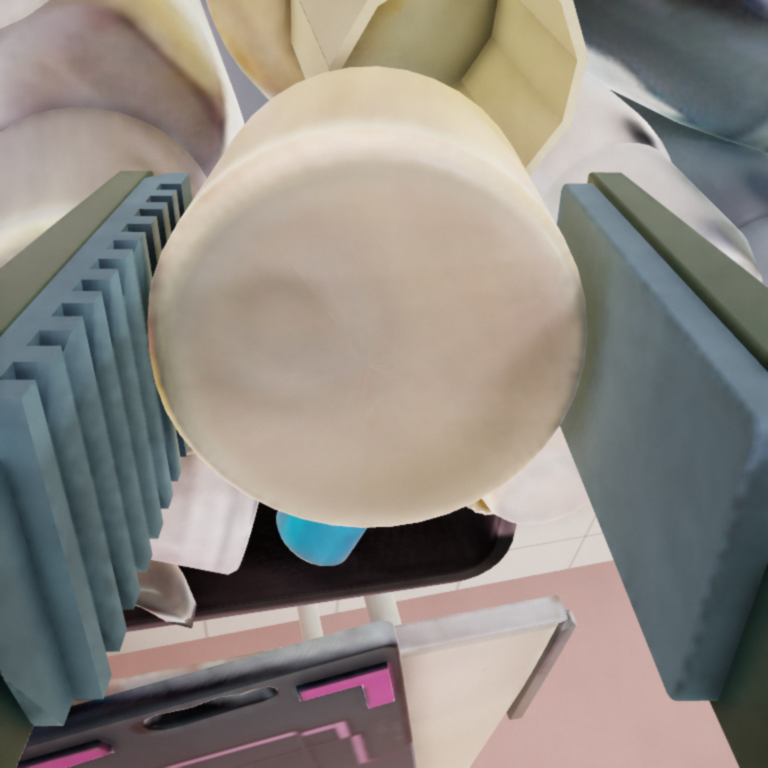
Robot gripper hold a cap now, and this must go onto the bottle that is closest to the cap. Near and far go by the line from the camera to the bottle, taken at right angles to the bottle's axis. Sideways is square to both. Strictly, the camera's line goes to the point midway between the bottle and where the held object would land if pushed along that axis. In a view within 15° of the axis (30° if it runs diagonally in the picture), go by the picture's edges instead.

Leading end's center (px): (371, 238)
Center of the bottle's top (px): (458, 98)
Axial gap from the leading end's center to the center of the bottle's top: 10.8 mm
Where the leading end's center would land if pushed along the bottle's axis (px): (353, 191)
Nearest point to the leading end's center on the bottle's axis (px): (487, 141)
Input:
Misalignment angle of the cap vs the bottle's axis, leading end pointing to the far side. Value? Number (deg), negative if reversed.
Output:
+21
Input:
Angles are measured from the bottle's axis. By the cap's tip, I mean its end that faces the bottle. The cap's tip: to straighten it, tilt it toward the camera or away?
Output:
Toward, by 21°.
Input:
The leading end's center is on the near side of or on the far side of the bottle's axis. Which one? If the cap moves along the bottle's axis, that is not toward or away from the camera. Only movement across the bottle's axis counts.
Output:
Far side
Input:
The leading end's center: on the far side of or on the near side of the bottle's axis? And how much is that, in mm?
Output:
4.3 mm to the far side
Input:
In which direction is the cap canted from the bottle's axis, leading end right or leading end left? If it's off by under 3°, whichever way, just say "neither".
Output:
Right
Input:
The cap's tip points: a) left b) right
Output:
b
